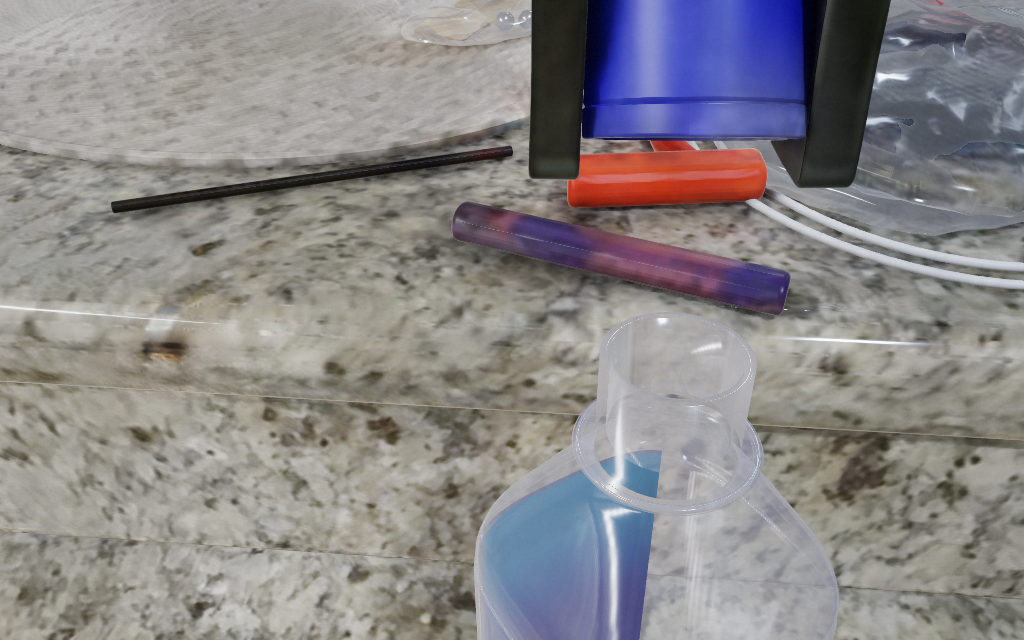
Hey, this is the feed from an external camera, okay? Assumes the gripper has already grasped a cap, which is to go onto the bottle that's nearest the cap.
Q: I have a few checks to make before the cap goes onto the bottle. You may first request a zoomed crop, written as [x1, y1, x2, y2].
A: [390, 0, 940, 550]
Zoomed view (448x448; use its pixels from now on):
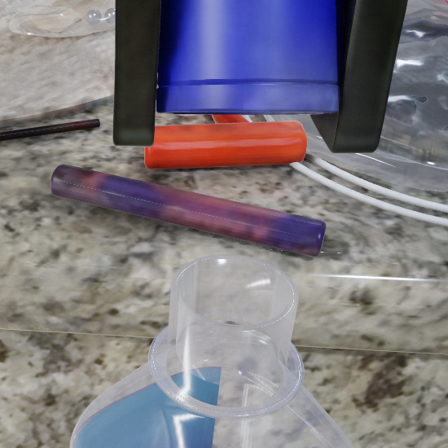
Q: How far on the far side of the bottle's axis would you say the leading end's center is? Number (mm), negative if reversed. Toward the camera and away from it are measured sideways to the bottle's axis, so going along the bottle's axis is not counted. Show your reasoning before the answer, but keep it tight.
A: Leading end at [246, 113], bottle at [234, 289]
Gap along the axis ≈ 37.6 mm
Pushed straight on, it lands at [225, 287]
Its miss has a component of 0.6 px farther from the camera
Scale that way ≈ 3.01 px/mm
Offset = 0.6 / 3.01 = 0.2 mm
Answer: 0.2
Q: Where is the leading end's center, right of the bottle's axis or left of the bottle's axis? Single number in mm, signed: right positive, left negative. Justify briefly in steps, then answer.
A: Leading end at [246, 113], bottle at [234, 289]
Gap along the axis ≈ 37.6 mm
Pushed straight on, it lands at [225, 287]
Its miss has a component of 8.9 px left
Scale that way ≈ 5.08 px/mm
Offset = 8.9 / 5.08 = 1.8 mm
Answer: -1.8
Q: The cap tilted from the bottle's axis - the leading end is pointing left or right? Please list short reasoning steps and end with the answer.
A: Leading end at [246, 113]
10 mm back along its center line: [248, 52]
If it were straight, that would be at [253, 55]
The difference has a component of 5.0 px left
At about 6.16 px/mm, that's 5.0 / 6.16 = 0.8 mm
Its back end leans asin(0.8 / 10) = 5° that way, so its leading end points right
Answer: right
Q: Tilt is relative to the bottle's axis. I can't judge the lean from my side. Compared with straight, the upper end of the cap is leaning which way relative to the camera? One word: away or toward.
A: away
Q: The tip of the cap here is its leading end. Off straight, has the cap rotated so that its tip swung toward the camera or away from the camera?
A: Toward the camera
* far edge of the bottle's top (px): [238, 254]
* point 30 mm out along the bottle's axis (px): [251, 154]
